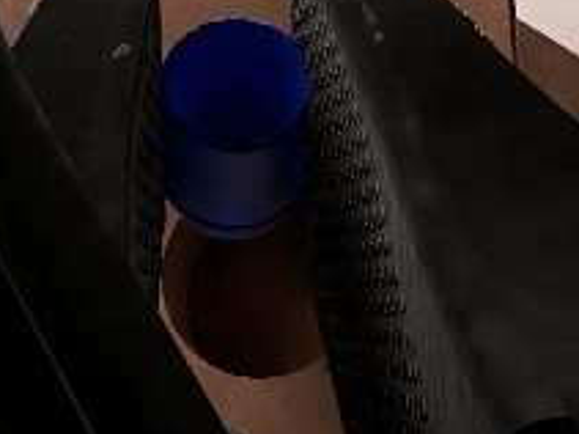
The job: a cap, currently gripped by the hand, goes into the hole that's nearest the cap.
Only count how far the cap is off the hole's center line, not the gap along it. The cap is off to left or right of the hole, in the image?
Left
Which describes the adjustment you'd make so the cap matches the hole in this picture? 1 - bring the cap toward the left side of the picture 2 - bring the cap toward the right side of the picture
2
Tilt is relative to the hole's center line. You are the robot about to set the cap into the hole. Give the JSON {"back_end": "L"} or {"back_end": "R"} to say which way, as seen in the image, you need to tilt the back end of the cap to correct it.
{"back_end": "L"}
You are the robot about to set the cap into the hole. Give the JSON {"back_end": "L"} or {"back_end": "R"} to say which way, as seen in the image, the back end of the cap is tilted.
{"back_end": "R"}
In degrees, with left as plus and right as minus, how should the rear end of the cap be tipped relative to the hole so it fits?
+11.7°
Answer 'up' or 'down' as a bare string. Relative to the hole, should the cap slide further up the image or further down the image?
down
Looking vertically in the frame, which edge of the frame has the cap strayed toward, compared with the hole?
The top edge
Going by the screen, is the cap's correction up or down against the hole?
The correction is down on the screen.
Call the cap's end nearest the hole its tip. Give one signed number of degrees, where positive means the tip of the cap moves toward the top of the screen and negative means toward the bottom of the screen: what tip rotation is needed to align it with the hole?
9.3
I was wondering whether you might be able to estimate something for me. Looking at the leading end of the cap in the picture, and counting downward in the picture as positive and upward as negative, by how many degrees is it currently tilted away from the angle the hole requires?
+9.3°
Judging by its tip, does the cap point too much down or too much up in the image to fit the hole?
down
